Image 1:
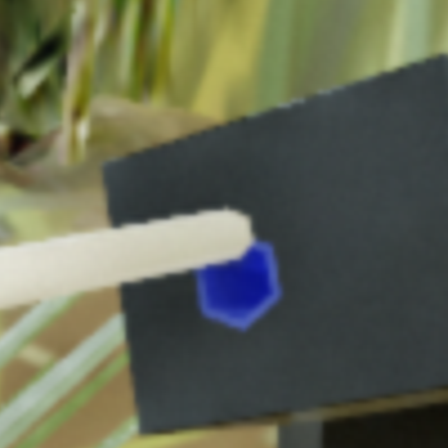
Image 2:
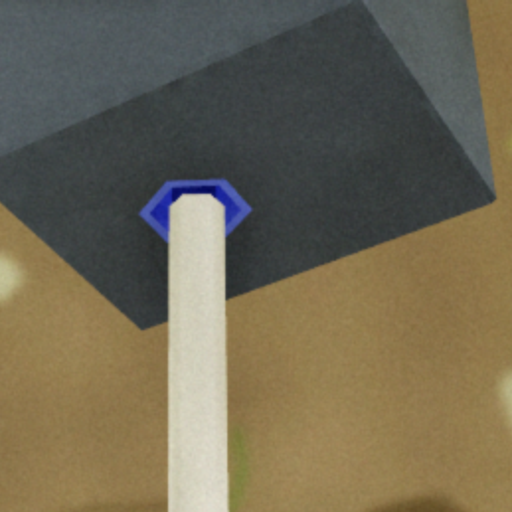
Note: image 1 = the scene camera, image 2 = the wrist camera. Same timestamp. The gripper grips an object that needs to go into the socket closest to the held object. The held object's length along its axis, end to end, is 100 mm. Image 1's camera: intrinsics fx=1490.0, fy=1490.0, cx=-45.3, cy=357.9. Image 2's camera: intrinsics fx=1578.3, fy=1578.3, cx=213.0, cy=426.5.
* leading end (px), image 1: [233, 233]
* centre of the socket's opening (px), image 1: [236, 280]
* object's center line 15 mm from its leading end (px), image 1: [129, 253]
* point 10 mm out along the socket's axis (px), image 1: [176, 278]
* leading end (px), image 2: [196, 206]
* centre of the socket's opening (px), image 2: [195, 211]
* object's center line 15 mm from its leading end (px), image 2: [197, 363]
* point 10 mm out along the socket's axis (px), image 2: [197, 300]
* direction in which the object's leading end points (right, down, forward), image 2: [-0.01, -0.93, 0.37]
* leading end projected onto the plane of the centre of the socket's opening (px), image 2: [196, 177]
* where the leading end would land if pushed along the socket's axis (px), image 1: [252, 235]
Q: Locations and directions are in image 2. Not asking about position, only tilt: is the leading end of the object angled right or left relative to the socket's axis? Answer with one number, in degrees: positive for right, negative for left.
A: 1
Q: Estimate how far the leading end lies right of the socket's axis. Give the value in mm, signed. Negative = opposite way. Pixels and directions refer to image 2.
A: 0.1
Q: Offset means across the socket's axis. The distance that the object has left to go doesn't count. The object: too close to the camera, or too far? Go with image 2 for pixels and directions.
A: Too close
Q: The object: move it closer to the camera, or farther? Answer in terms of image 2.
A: Farther
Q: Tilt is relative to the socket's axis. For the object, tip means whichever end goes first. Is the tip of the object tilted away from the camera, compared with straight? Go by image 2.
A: No
